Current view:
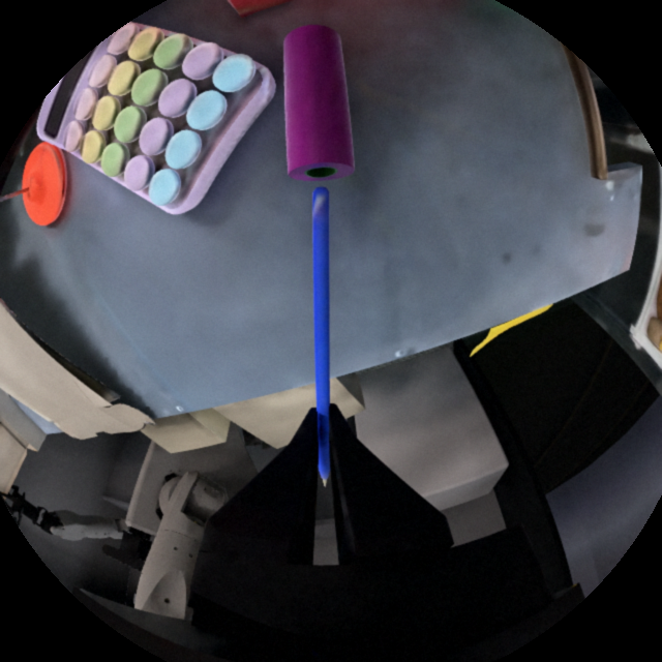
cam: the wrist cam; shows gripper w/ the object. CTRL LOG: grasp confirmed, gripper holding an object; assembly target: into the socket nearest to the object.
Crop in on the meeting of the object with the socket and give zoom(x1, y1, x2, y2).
zoom(240, 130, 380, 270)
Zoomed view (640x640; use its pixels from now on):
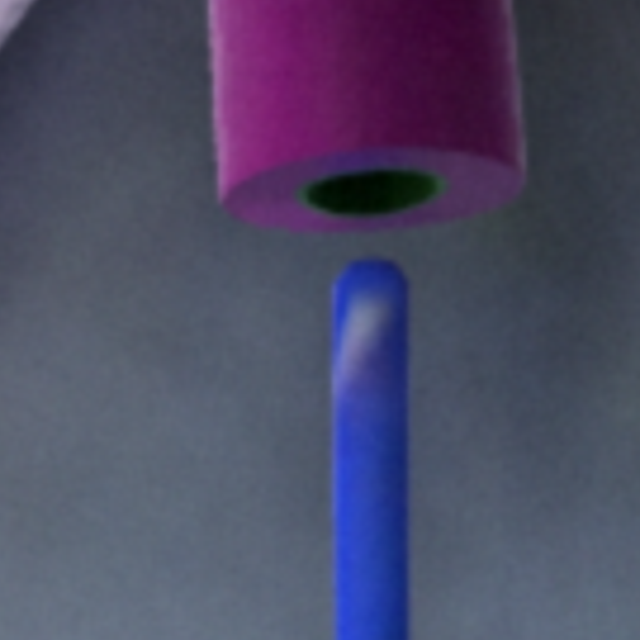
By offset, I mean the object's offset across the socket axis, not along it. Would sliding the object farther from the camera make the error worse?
Yes
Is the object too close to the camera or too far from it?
Too far
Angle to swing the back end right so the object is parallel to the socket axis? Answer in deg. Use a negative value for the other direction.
4
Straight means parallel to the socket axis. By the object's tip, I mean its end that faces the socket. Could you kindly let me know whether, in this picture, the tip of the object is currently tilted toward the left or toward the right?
The tip is tilted toward the right.
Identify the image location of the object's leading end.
(371, 261)
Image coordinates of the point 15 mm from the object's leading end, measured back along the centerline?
(372, 448)
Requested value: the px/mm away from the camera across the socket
3.9
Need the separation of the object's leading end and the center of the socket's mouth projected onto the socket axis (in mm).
2.6
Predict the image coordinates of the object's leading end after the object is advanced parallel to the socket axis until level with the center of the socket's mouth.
(369, 229)
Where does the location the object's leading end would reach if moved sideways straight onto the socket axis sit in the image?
(376, 229)
